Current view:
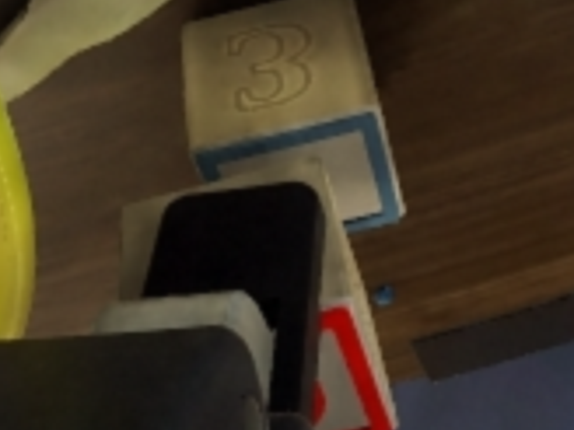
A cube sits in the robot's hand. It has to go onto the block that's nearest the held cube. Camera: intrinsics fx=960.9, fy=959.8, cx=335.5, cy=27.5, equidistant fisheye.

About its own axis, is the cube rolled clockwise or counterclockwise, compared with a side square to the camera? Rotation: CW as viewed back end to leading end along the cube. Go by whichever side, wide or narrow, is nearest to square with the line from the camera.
counterclockwise
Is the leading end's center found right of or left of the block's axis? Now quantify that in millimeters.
9.8 mm left
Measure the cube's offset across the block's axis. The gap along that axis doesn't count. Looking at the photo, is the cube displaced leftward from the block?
Yes
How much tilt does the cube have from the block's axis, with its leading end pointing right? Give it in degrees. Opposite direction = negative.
-0.9
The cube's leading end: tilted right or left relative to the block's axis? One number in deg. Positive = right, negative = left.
-0.9
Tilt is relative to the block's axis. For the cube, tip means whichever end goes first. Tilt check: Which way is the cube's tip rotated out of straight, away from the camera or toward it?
The tip is rotated 12.0° away from the camera.
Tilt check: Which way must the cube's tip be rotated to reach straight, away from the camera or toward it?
The tip must be rotated 12.0° toward the camera.
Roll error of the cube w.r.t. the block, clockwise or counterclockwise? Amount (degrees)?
0.5 degrees counterclockwise
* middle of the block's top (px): (304, 192)
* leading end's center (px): (248, 249)
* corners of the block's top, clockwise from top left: (191, 158), (376, 114), (403, 220), (241, 258)
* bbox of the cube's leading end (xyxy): [119, 148, 364, 334]
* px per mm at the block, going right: 6.2
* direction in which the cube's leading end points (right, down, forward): [-0.15, -0.50, 0.85]
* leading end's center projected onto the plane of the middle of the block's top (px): (242, 198)
